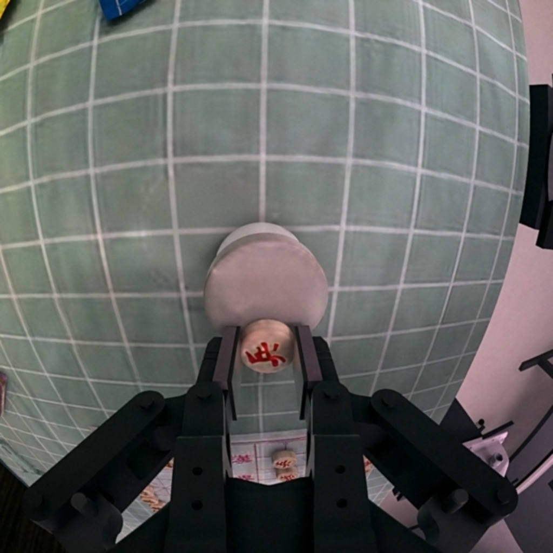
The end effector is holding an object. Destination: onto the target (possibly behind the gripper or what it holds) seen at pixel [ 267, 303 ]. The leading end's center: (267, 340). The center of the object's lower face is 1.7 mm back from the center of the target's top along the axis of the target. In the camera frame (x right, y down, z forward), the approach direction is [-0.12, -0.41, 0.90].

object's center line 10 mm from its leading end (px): (267, 354)
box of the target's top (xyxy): [204, 242, 328, 351]
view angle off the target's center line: 30 degrees
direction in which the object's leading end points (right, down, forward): [-0.03, -0.42, 0.91]
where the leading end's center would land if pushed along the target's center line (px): (267, 338)
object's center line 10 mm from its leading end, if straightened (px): (269, 353)

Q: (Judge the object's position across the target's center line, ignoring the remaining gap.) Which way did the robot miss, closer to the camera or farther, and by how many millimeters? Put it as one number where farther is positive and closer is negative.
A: +19 mm

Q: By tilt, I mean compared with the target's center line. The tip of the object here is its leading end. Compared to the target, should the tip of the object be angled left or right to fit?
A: Left.

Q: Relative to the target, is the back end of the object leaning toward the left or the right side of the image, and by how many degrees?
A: Toward the left side, 5 degrees
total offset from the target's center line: 1.9 cm
